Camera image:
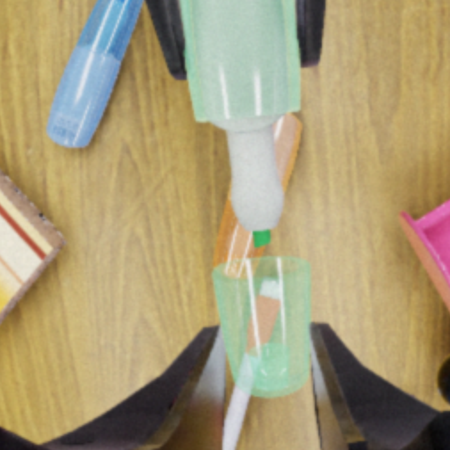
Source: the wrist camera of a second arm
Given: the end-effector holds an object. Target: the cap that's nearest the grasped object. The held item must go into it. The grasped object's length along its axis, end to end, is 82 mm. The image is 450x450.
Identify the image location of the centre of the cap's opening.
(261, 268)
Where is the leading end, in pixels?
(262, 247)
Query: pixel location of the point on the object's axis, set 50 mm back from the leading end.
(241, 46)
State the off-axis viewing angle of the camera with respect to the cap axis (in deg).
66 degrees
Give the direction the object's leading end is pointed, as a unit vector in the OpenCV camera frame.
[0.08, 0.93, 0.35]
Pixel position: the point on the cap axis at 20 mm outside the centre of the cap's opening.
(254, 192)
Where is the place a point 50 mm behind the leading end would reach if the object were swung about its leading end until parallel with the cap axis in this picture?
(247, 45)
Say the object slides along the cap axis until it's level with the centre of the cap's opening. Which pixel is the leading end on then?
(264, 264)
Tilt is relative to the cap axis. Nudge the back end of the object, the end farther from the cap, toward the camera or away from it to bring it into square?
Toward the camera
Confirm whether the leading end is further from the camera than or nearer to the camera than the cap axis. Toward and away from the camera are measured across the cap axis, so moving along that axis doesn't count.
Further
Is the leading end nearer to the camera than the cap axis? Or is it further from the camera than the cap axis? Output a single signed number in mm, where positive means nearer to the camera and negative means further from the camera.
-2.0
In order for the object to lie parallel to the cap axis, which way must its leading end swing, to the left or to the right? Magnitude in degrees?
Left, 2 degrees
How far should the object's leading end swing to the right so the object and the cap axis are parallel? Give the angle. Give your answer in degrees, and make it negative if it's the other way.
-2
